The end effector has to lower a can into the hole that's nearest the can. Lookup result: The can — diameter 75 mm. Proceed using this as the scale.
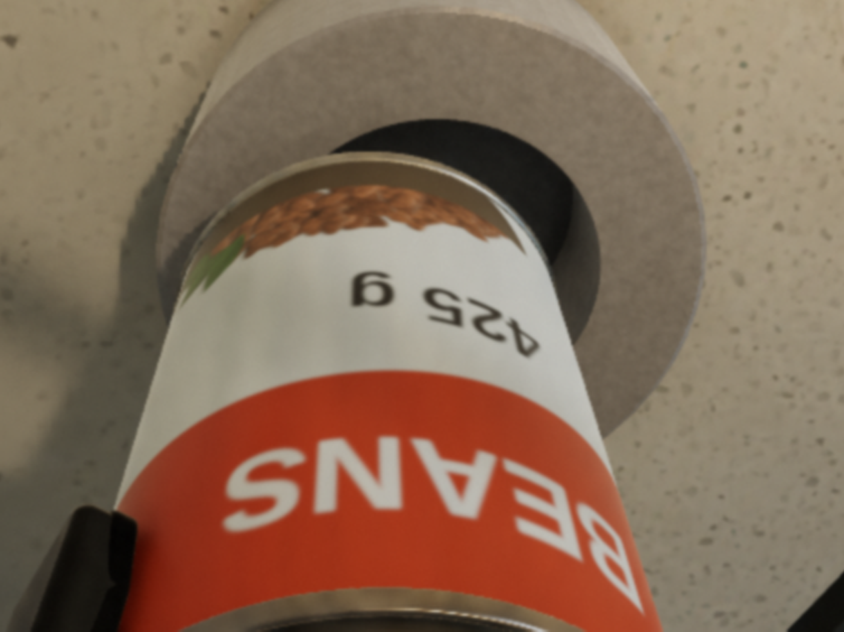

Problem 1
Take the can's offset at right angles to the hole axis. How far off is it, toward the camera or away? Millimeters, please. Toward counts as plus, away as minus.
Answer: +7.2 mm
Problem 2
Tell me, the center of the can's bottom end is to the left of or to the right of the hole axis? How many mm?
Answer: 14.3 mm left
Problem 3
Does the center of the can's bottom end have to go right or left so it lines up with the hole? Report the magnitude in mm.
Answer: 14.3 mm right
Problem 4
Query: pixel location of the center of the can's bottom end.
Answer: (368, 328)
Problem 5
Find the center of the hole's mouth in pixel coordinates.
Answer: (434, 276)
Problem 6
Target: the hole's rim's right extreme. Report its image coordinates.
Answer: (600, 267)
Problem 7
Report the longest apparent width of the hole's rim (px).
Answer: 335
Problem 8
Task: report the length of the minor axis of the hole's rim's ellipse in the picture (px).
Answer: 295
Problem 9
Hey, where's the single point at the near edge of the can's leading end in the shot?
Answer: (356, 150)
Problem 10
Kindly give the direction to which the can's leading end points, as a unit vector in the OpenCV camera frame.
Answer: [-0.05, -0.41, 0.91]
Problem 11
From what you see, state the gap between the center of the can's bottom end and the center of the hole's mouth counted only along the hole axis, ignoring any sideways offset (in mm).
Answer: 33.4
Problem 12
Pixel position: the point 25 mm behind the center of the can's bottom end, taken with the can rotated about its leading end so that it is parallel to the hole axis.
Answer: (368, 400)
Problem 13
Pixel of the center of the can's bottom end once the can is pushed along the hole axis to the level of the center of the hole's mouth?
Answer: (369, 251)
